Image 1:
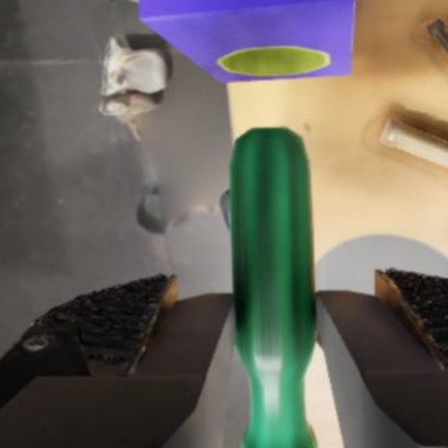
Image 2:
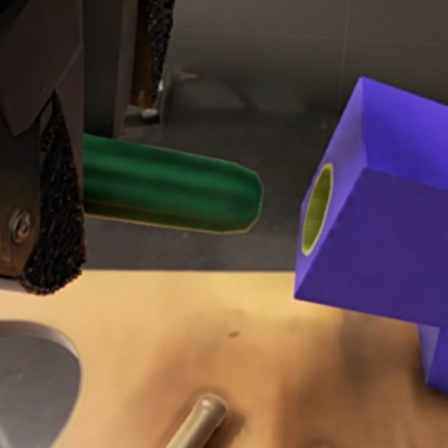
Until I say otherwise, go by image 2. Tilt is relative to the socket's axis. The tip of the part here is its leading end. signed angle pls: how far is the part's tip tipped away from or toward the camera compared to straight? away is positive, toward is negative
-6°

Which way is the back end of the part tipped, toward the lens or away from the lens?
Away from the lens

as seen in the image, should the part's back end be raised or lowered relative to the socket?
it should be raised.

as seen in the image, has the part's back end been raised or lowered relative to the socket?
it's been lowered.

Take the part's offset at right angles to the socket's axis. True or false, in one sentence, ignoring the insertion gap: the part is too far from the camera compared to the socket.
True, it is too far from the camera.

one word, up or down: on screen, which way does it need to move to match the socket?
up

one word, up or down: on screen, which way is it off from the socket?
down
